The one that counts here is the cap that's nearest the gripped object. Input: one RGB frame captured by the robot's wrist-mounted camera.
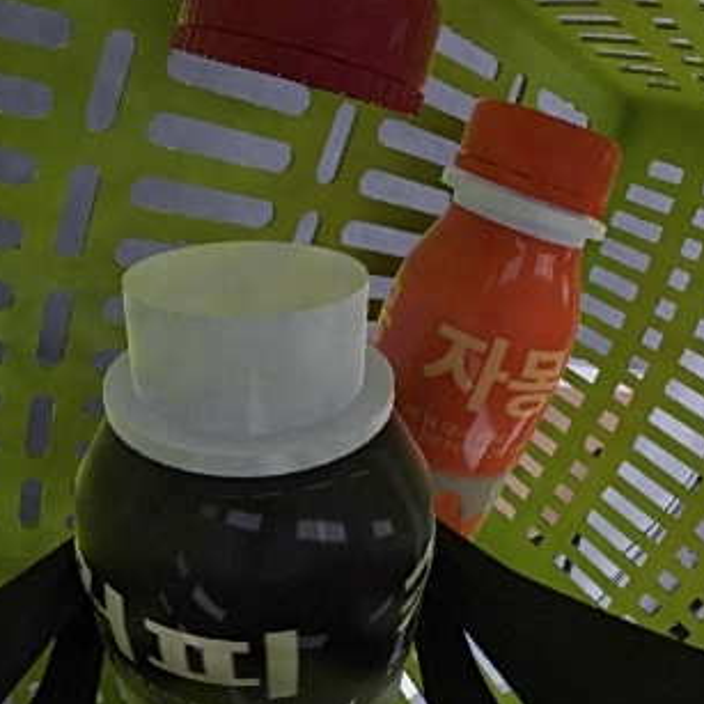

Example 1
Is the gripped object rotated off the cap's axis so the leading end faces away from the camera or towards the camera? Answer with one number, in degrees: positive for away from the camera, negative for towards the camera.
+1
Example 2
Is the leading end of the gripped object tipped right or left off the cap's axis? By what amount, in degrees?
16° left
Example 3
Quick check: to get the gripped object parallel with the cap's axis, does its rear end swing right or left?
left
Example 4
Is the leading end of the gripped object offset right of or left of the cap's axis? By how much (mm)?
0.6 mm right
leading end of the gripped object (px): (245, 271)
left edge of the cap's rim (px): (181, 52)
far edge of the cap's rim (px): (293, 81)
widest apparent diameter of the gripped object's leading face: 246 px
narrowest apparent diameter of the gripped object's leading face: 75 px
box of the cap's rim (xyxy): [180, 51, 406, 113]
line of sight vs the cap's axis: 89°
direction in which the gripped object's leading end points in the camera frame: [-0.01, -0.96, -0.27]
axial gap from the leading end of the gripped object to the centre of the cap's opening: 26.9 mm
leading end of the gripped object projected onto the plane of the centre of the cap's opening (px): (298, 80)
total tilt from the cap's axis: 16°
